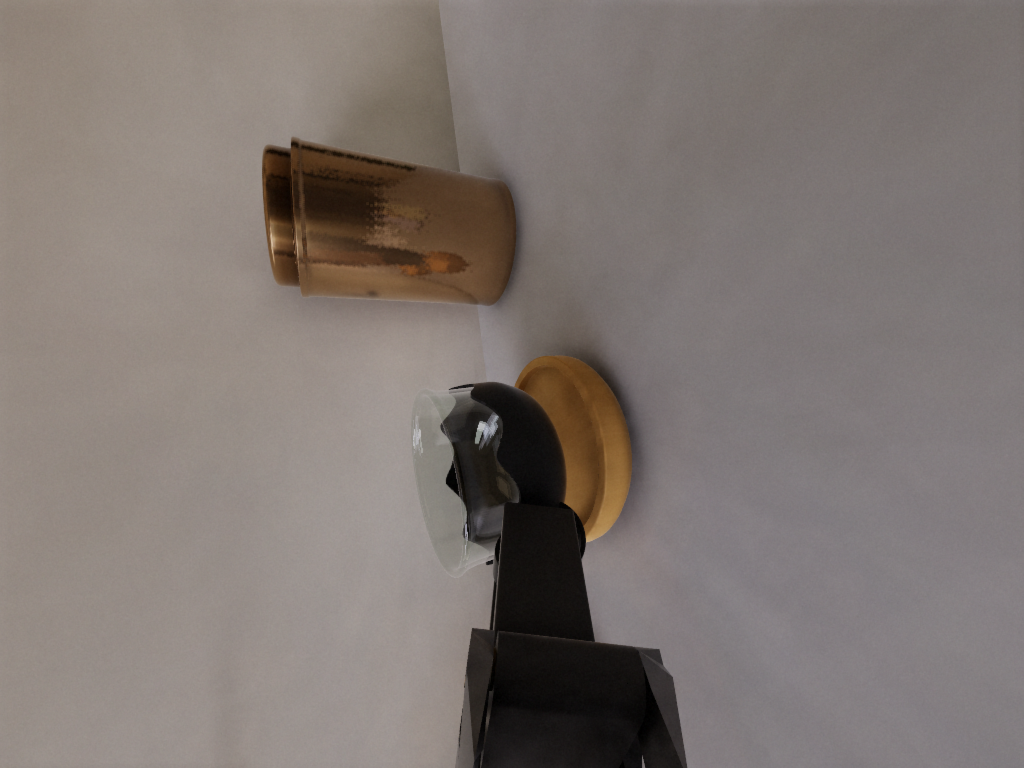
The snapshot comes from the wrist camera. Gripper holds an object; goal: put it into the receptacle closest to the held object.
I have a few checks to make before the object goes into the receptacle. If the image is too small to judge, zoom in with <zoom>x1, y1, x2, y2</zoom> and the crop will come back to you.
<zoom>400, 350, 760, 710</zoom>
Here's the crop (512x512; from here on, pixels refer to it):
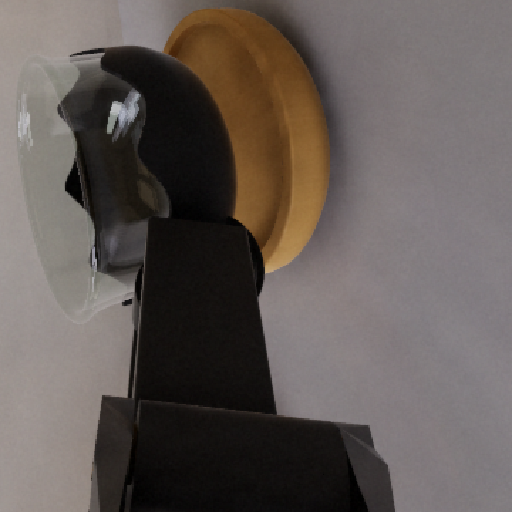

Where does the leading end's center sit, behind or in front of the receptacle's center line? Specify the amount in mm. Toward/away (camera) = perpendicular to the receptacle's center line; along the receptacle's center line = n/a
in front, 9 mm

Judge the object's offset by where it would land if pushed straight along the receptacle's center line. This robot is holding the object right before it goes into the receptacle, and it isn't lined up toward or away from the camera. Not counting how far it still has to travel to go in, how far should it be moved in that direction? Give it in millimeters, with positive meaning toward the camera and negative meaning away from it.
-9 mm

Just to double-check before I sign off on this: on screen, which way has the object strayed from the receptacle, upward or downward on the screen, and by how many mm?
Downward, 3 mm

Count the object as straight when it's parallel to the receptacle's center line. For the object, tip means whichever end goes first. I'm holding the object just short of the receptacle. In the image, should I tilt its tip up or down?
Down
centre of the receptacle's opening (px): (207, 140)
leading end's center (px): (190, 152)
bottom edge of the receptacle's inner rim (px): (226, 264)
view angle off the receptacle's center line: 61 degrees
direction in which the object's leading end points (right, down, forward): [0.89, -0.12, 0.44]
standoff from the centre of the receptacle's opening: 12 mm
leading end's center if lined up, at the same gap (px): (176, 144)
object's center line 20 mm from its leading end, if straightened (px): (134, 160)
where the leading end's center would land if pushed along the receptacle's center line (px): (222, 147)
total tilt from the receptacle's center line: 4 degrees
